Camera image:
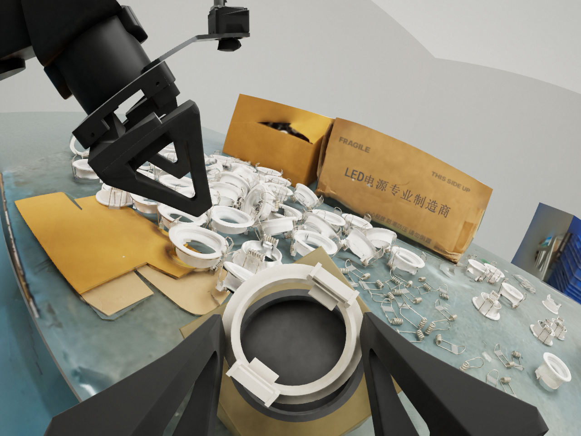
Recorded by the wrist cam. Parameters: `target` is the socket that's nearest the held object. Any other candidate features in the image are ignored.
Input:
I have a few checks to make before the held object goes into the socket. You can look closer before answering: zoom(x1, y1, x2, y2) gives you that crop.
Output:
zoom(160, 170, 410, 420)
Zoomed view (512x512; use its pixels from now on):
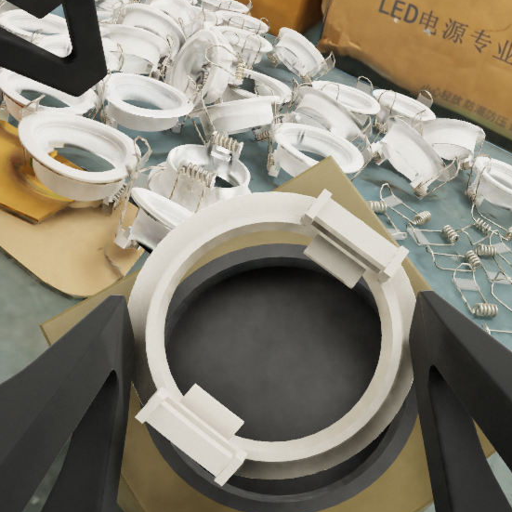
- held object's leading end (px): (272, 336)
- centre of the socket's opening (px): (280, 379)
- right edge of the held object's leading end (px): (419, 330)
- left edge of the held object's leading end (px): (125, 331)
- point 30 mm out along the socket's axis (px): (281, 374)
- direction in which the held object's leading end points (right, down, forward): [-0.01, 0.39, 0.92]
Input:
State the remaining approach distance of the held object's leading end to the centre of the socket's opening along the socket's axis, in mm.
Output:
Unclear when looking along the axis: probably 14 to 30 mm. A side view would help.
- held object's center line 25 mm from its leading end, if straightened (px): (271, 320)
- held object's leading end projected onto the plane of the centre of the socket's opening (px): (273, 345)
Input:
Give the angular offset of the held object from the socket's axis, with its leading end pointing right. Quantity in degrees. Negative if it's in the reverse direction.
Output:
-1
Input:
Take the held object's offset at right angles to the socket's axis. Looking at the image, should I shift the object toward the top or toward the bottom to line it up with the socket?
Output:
Shift it toward the bottom of the image.
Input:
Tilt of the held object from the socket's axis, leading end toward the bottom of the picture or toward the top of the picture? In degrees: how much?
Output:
up, 7 degrees
